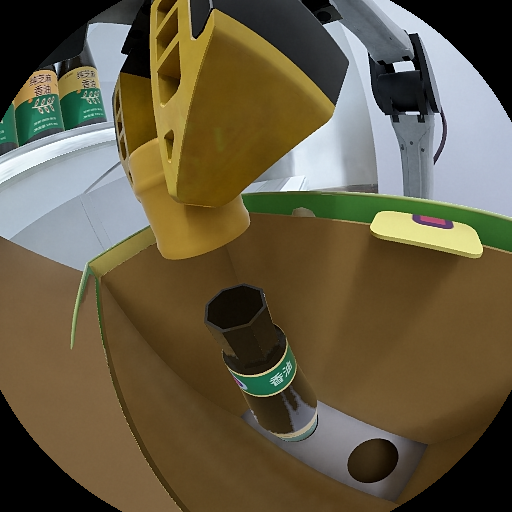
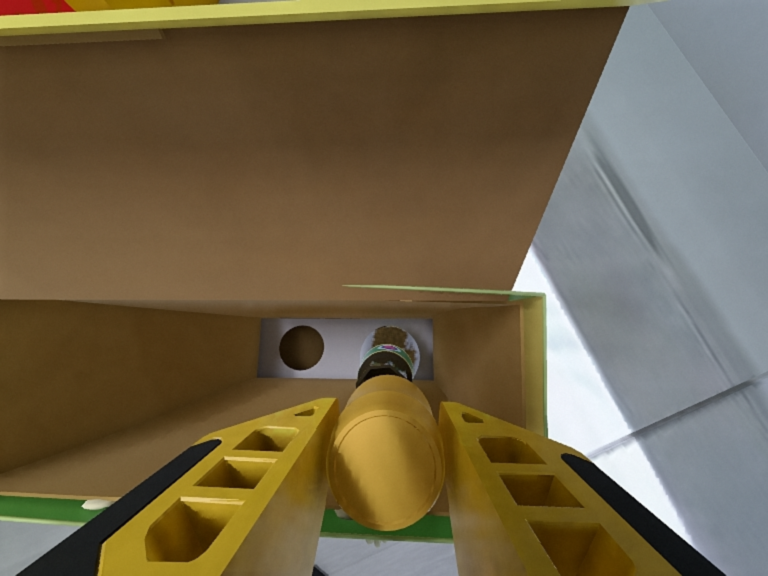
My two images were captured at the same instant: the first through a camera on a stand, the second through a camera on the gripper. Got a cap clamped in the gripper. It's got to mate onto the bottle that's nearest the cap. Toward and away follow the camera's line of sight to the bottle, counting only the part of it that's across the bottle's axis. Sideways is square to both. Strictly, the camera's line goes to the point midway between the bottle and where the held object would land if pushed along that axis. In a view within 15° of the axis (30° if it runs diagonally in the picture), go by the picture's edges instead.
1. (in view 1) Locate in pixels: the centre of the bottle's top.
[233, 305]
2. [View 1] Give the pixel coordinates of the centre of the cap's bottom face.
[204, 233]
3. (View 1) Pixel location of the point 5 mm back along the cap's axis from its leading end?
[199, 221]
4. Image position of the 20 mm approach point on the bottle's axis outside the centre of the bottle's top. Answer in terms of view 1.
[216, 266]
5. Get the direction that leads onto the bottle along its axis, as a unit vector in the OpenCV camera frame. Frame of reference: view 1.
[0.25, 0.83, 0.49]
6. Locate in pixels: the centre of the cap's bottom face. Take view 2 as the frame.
[388, 419]
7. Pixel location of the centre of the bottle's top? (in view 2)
[382, 392]
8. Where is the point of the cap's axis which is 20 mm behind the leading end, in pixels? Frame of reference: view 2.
[386, 443]
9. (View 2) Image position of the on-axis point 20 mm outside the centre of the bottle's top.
[379, 403]
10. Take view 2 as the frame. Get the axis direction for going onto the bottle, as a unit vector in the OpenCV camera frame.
[0.05, 0.13, 0.99]
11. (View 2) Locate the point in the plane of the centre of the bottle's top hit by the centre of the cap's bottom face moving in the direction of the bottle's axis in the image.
[390, 397]
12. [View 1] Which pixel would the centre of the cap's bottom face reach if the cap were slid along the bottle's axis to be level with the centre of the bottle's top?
[231, 298]
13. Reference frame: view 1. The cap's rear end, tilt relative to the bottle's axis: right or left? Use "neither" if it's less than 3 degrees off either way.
neither
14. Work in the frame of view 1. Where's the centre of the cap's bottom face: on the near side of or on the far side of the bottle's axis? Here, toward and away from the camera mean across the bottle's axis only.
far side
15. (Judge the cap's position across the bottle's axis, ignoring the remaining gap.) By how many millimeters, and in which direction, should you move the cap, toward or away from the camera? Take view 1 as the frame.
4.6 mm toward the camera
